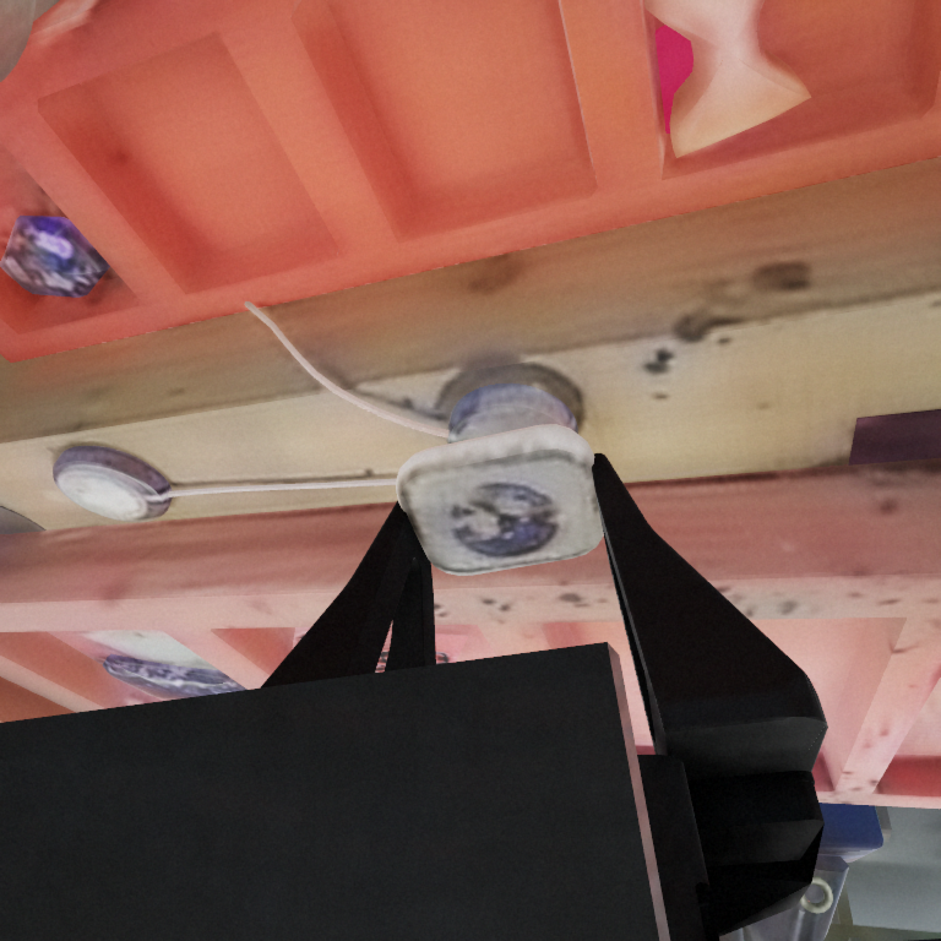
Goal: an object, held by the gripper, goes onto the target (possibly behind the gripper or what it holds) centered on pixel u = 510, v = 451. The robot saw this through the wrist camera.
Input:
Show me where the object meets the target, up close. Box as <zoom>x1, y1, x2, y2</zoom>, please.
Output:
<zoom>340, 250, 680, 590</zoom>
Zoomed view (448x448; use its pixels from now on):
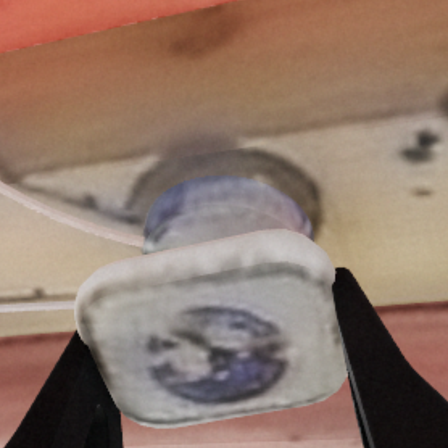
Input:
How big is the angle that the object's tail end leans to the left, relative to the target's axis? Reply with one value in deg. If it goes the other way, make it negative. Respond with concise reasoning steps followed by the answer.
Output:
Leading end at [215, 314]
10 mm back along its center line: [216, 353]
If it were straight, that would be at [210, 359]
The difference has a component of 5.1 px to the right
At about 5.67 px/mm, that's 5.1 / 5.67 = 0.9 mm
Its tail end leans asin(0.9 / 10) = 5° that way, so its leading end points to the left
Answer: -5
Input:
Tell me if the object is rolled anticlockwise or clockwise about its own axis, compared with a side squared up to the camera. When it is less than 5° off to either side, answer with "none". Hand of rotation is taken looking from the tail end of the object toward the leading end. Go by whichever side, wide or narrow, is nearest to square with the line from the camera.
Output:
Anticlockwise
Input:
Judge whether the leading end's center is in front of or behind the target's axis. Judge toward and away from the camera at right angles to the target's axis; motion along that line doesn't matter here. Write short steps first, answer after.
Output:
Leading end at [215, 314], target at [224, 265]
Gap along the axis ≈ 18.9 mm
Pushed straight on, it lands at [223, 236]
Its miss has a component of 28.6 px toward the viewer
Scale that way ≈ 3.19 px/mm
Offset = 28.6 / 3.19 = 9.0 mm
Answer: In front
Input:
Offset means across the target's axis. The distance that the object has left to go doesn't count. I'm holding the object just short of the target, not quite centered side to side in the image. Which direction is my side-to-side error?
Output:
Leftward.
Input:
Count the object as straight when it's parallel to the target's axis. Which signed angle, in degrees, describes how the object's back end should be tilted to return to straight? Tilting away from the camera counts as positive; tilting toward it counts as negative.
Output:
+10°
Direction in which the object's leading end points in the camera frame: [0.02, -0.68, 0.74]
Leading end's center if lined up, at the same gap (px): [217, 341]
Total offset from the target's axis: 9.0 mm
